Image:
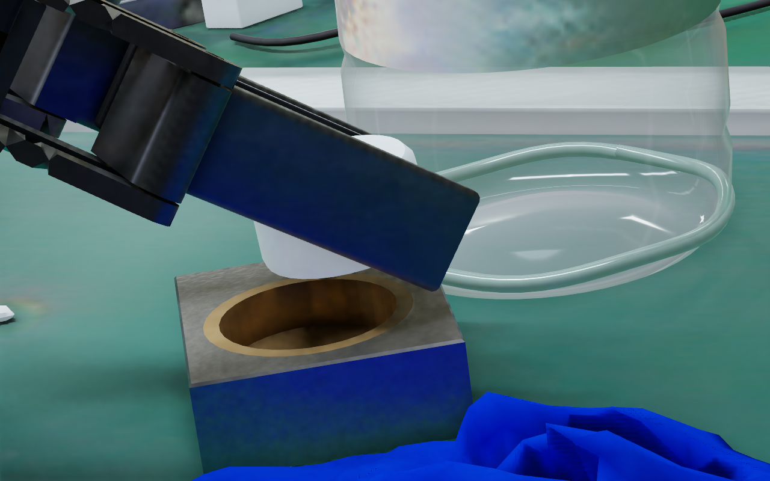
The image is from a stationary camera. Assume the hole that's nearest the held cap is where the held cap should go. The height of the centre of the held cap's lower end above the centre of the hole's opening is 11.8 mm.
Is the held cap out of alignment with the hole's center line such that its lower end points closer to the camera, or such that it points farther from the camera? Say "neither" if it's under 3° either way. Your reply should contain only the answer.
neither

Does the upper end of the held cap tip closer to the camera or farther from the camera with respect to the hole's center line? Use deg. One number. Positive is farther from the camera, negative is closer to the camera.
-1

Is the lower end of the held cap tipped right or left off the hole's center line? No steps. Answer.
Right

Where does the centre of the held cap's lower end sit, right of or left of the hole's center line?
Right

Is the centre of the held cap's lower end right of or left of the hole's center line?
Right

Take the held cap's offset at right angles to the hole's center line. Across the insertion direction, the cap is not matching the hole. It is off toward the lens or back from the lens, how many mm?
Back from the lens, 7 mm.

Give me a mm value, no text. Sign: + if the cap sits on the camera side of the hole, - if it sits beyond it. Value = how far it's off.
-7
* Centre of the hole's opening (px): [308, 313]
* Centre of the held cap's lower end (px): [348, 241]
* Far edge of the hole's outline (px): [304, 281]
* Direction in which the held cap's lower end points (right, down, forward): [0.23, 0.90, 0.36]
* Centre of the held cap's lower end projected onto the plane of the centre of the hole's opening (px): [355, 294]
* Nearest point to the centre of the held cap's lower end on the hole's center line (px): [300, 259]
